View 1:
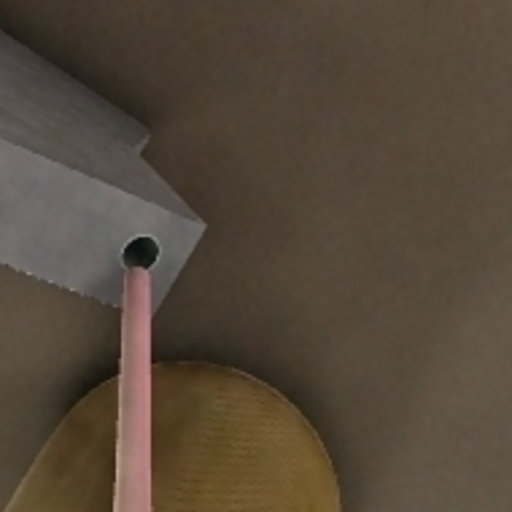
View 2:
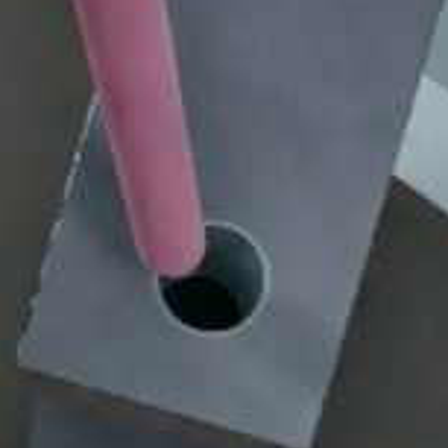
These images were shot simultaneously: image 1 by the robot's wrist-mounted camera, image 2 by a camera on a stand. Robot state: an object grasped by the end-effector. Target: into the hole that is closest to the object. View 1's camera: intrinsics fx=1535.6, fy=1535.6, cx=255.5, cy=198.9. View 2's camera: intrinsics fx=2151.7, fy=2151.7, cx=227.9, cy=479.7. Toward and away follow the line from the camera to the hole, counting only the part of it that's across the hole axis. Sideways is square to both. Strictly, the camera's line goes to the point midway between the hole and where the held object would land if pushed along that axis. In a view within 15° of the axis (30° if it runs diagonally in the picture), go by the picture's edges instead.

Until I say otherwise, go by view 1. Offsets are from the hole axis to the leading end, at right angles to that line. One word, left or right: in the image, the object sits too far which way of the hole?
left

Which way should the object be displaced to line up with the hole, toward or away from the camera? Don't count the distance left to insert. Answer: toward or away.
toward

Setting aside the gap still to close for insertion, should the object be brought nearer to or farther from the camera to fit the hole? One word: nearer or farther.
nearer

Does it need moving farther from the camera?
No.

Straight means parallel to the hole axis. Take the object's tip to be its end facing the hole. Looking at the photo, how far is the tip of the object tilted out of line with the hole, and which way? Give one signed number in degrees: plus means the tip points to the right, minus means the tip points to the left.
19°
